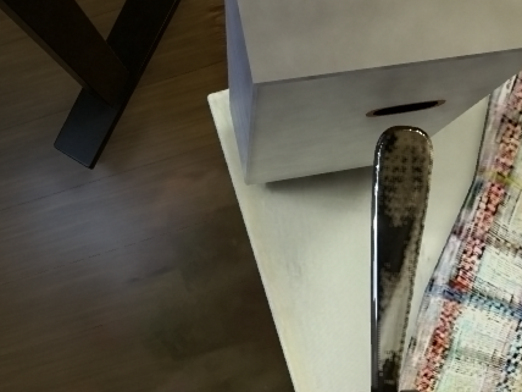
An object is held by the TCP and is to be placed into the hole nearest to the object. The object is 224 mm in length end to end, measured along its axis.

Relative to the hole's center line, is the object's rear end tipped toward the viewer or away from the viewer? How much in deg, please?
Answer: 0 degrees

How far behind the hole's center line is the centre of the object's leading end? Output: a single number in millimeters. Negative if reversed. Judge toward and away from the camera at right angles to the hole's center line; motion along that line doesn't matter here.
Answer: -1.8

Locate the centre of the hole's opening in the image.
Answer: x=405, y=108

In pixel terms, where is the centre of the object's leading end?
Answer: x=406, y=125

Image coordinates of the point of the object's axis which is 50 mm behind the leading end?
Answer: x=392, y=289

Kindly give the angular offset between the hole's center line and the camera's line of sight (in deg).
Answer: 76 degrees

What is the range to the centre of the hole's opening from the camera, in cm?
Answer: 16.7 cm

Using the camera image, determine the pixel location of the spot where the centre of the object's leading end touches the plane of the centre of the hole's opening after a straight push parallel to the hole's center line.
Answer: x=404, y=107

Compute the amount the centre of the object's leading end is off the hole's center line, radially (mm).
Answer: 1.8 mm
